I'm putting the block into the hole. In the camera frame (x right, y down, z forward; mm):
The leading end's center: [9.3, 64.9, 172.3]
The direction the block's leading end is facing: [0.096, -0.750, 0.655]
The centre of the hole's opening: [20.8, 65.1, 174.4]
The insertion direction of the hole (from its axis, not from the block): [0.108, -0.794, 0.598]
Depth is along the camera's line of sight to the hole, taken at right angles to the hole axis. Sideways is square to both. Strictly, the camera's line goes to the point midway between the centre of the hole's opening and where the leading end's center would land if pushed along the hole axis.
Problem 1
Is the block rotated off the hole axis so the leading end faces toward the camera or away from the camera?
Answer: Away

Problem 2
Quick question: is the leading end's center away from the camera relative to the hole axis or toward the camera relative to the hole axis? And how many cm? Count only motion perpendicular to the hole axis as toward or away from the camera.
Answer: 0.2 cm toward

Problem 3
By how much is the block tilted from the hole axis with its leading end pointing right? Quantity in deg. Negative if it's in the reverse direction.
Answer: -1

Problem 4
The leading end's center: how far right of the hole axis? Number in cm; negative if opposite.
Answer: -1.1
